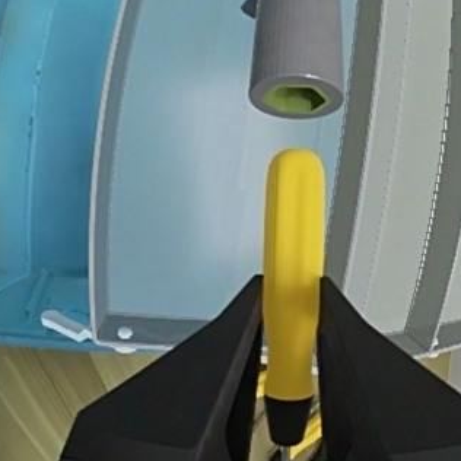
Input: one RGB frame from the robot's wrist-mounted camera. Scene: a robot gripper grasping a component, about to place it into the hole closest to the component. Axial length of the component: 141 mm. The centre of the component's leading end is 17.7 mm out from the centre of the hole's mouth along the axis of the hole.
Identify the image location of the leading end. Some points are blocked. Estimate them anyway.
(296, 151)
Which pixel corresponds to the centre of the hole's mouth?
(296, 100)
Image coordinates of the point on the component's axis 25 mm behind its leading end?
(293, 229)
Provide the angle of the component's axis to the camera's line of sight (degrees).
73
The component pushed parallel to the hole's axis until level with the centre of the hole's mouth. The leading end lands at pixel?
(297, 102)
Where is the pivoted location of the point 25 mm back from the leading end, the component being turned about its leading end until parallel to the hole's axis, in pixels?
(293, 228)
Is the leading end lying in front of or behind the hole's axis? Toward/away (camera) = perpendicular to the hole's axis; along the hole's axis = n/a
behind
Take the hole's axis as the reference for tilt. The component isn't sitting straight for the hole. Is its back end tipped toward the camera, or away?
Away
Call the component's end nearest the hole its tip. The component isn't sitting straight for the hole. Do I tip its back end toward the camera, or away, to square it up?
Toward
